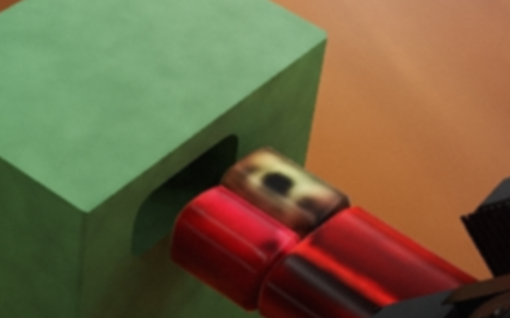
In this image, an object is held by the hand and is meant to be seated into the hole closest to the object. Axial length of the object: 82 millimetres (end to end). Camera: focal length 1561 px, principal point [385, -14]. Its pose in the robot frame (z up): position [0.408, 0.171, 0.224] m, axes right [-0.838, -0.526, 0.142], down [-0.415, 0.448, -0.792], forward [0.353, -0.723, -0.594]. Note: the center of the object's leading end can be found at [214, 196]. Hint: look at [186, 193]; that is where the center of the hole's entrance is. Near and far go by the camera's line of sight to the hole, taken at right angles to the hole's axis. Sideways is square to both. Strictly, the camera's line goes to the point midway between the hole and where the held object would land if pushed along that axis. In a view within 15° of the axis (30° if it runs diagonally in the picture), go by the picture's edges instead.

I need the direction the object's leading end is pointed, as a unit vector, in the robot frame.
[1.00, -0.05, 0.00]
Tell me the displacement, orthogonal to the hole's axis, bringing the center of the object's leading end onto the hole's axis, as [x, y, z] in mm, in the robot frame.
[0.1, 3.4, 1.7]
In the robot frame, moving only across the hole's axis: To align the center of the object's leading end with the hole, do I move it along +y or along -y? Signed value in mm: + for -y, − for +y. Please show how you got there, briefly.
Move toward the bottom of the picture ≈ 1.6 mm, along [0.03, 0.77, -0.63]
Move to the far side ≈ -3.5 mm, along [-0.03, -0.63, -0.78]
y: 1.6 × 0.77 + -3.5 × -0.63 = 3.4 mm
=> -3.4
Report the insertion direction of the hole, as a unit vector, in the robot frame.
[1.00, -0.04, 0.00]
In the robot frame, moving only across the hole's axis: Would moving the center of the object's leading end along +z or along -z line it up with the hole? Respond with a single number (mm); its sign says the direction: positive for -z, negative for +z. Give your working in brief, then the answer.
Move toward the bottom of the picture ≈ 1.6 mm, along [0.03, 0.77, -0.63]
Move to the far side ≈ -3.5 mm, along [-0.03, -0.63, -0.78]
z: 1.6 × -0.63 + -3.5 × -0.78 = 1.7 mm
=> -1.7
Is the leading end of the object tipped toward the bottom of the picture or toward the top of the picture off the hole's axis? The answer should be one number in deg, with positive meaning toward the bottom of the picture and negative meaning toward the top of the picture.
0
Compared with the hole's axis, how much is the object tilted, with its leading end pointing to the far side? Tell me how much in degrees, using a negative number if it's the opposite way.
1
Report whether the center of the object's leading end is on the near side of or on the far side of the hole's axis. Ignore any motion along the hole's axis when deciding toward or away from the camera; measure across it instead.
Far side
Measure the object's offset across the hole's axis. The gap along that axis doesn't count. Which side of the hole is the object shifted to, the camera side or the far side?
The far side, 3.5 mm.
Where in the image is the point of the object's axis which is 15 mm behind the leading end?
[300, 251]
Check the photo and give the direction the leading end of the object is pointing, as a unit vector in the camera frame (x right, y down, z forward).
[-0.81, -0.44, 0.39]
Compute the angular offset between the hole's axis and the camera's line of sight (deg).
65
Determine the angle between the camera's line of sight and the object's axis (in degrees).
65
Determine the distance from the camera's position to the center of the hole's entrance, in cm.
21.6 cm
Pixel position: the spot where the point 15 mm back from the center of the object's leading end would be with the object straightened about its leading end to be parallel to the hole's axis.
[300, 250]
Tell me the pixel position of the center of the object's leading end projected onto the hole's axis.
[198, 201]
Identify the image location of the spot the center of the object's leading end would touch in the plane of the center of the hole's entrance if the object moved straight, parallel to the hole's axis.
[201, 188]
